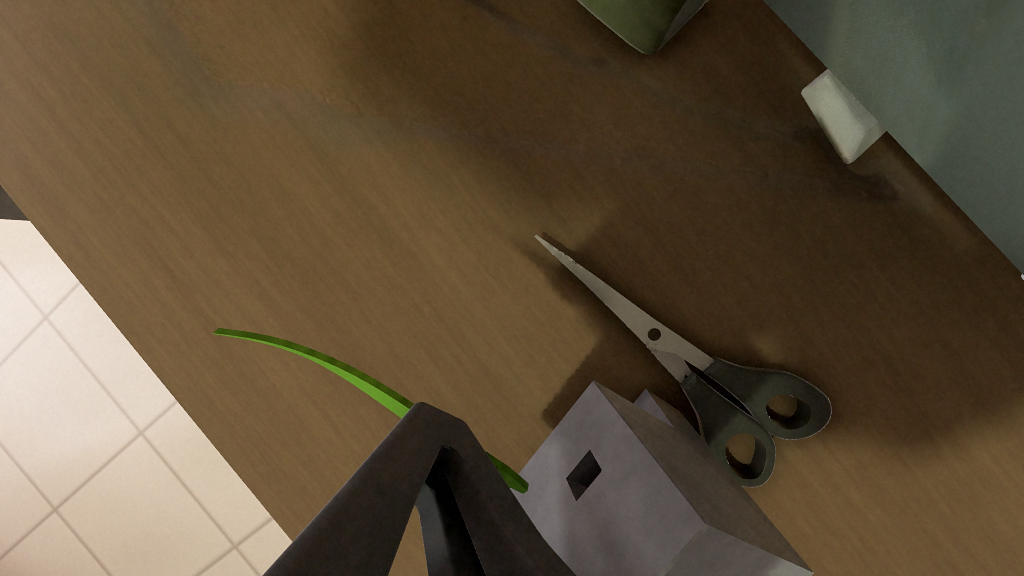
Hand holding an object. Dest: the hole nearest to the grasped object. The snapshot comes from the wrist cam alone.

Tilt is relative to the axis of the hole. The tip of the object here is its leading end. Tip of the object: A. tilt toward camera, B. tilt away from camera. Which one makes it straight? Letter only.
B
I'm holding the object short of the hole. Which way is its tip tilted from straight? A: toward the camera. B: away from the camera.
A
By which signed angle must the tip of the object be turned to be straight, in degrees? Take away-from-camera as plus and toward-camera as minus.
+14°
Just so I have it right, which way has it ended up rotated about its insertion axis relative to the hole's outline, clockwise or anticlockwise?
Clockwise
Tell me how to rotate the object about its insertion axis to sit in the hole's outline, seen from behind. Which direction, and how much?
Counterclockwise, 24 degrees
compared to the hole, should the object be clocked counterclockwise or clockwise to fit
counterclockwise
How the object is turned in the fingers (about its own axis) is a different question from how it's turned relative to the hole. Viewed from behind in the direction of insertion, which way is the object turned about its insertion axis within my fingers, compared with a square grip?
Clockwise
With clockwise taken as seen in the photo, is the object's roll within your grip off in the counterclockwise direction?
No
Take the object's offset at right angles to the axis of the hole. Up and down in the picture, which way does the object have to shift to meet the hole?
Up
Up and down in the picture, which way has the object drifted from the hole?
Down
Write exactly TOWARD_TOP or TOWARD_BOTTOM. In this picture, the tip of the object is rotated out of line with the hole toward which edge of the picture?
TOWARD_BOTTOM
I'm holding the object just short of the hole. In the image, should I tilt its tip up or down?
Up
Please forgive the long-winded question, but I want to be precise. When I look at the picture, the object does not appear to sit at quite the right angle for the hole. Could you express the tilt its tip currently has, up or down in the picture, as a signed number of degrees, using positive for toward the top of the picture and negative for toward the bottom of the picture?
-9°
